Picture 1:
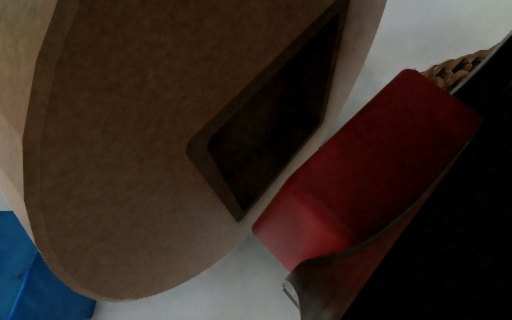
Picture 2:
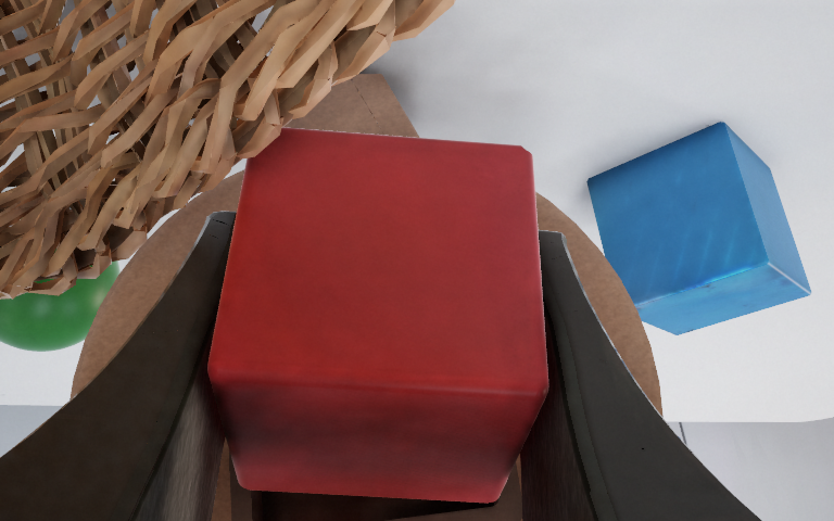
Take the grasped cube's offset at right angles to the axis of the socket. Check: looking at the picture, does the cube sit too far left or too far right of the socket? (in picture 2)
Too far right
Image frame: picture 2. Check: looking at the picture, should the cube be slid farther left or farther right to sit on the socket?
Farther left
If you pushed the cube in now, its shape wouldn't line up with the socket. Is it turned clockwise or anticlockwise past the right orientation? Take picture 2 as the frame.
It's turned clockwise past it.
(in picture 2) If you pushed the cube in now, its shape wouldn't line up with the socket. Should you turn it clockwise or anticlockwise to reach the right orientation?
Turn it anticlockwise.
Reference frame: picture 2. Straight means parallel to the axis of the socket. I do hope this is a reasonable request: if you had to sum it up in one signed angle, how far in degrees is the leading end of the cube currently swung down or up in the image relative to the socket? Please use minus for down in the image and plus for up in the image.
-13°
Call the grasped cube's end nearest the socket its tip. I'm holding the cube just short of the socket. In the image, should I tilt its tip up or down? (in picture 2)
Up
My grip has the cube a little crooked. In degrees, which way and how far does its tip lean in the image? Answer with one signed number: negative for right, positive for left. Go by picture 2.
4°
